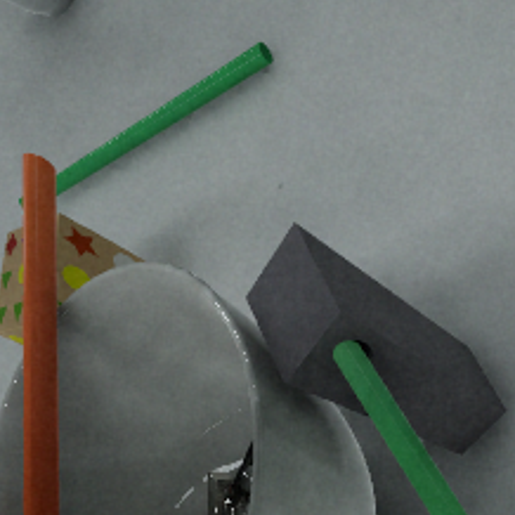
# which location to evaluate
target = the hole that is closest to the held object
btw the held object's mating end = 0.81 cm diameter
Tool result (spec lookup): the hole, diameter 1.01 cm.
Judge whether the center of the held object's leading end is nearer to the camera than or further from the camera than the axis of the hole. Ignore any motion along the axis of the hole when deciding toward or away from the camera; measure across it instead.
nearer
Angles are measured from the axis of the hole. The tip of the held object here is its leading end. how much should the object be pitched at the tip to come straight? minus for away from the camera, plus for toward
-4°
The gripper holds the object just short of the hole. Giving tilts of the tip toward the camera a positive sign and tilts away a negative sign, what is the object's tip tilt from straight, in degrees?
+4°
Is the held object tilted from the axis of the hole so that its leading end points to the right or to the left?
left
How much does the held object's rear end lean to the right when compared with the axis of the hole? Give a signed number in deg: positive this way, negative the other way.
5
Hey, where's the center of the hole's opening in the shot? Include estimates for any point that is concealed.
[354, 355]
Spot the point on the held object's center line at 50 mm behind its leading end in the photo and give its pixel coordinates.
[435, 492]
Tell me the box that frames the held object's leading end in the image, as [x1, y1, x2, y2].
[332, 340, 361, 365]
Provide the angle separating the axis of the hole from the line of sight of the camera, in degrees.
43°
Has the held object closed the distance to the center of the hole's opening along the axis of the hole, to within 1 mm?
yes
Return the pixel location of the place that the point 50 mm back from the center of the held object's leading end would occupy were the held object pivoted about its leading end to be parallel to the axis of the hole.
[418, 493]
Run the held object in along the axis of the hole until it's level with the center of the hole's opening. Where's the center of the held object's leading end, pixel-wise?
[346, 351]
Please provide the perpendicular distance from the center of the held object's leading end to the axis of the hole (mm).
2.5 mm
